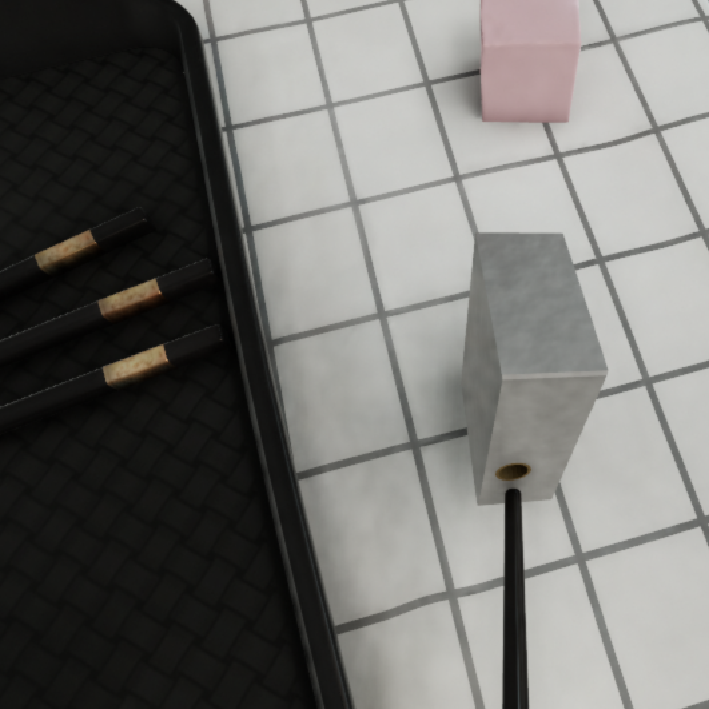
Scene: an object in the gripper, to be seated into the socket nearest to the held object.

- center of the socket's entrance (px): (513, 472)
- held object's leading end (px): (513, 490)
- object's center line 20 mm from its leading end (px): (514, 569)
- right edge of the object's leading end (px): (521, 490)
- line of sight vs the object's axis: 60.3 degrees
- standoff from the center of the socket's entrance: 0.4 mm
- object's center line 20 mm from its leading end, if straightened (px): (527, 570)
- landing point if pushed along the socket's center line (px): (512, 489)

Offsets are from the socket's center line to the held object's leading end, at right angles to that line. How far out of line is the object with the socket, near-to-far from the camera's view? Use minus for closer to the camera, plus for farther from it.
+9.2 mm

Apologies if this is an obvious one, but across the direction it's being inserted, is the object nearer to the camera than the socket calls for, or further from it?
further

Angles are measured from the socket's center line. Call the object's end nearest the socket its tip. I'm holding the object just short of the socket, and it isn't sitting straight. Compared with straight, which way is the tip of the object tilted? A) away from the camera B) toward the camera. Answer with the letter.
A

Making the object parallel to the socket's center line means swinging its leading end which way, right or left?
left
